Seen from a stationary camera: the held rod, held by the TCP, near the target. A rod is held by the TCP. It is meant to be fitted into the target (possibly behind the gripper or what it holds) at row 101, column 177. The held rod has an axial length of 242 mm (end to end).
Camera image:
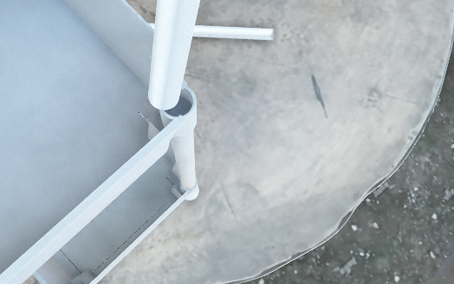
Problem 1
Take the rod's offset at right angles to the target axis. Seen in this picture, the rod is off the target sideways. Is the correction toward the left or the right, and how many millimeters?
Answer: Toward the right, 6 mm
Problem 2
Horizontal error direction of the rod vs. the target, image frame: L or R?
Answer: L
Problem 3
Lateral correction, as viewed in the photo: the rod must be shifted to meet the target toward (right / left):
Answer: Right
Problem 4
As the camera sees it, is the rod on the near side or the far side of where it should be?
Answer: the far side
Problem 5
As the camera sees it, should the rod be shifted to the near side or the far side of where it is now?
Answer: the near side
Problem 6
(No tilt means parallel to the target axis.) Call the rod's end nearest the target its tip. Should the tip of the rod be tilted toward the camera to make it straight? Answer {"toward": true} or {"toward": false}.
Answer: {"toward": false}
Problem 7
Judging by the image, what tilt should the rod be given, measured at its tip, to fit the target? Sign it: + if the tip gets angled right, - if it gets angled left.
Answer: 10°
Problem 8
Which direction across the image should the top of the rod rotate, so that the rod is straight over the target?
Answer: Left
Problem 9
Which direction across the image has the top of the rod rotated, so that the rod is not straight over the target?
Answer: Right
